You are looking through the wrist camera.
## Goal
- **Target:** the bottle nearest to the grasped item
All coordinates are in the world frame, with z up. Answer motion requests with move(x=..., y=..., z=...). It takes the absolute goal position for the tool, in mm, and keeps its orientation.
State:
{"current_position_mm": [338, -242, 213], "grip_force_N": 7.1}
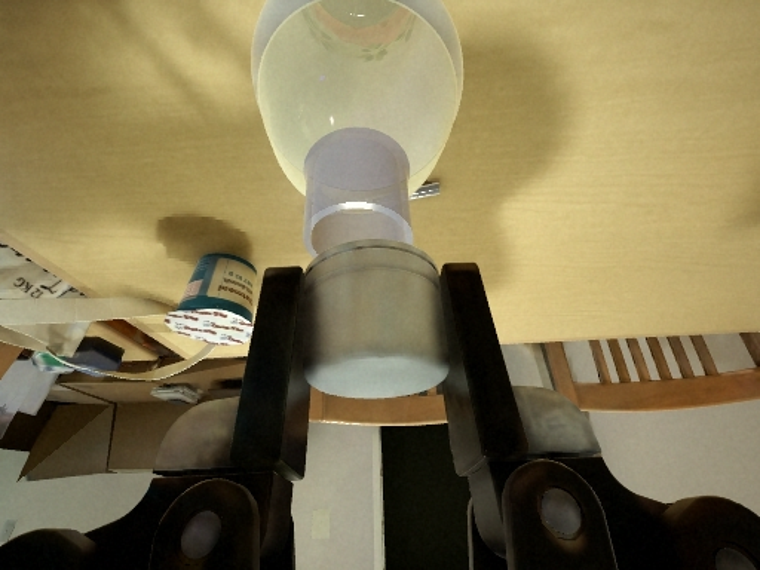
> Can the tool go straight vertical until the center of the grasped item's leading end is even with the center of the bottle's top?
move(x=338, y=-242, z=208)
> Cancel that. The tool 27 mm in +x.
move(x=365, y=-242, z=213)
